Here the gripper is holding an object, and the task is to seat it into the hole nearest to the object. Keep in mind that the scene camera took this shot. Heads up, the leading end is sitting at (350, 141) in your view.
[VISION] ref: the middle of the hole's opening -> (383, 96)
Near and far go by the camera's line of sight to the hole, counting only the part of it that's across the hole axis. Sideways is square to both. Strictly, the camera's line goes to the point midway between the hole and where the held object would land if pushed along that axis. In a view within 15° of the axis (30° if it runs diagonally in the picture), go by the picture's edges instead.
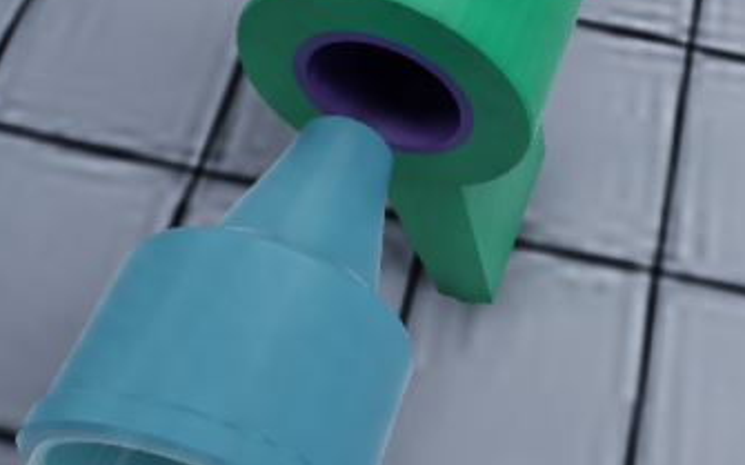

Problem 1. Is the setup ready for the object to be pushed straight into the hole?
Not yet. Swing the object's tail end 3° away from the camera, pivoting on its leading end. Move the object 1.3 mm right and 3.9 mm toward the camera. Then slide it straight in.
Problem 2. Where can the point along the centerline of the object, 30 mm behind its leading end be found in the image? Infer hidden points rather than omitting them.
(255, 352)
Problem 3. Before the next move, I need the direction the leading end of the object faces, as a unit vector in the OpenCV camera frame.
[0.23, -0.79, 0.57]
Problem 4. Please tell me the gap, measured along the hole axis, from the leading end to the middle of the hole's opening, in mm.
5.5 mm
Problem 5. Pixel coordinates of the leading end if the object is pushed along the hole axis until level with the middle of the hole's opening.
(366, 106)
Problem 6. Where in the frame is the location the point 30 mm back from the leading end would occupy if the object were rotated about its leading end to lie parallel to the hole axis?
(250, 357)
